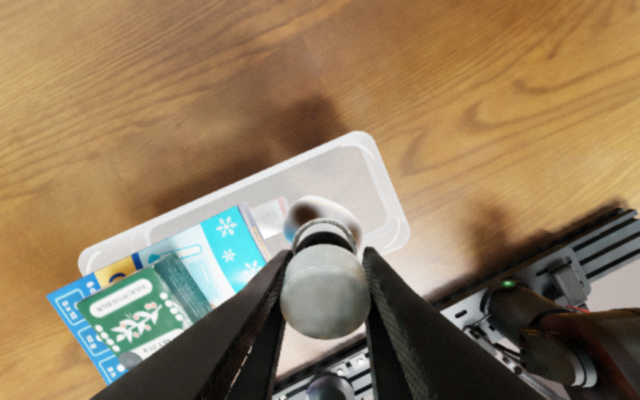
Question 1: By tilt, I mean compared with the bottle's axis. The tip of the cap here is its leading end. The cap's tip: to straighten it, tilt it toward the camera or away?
Away, by 13°.
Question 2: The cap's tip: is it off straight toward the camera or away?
Toward, by 13°.
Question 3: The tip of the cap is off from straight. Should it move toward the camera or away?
away
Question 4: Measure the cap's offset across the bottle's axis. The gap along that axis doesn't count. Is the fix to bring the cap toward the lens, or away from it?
Toward the lens, 5.5 mm.
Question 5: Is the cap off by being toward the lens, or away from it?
Away from the lens, 5.5 mm.
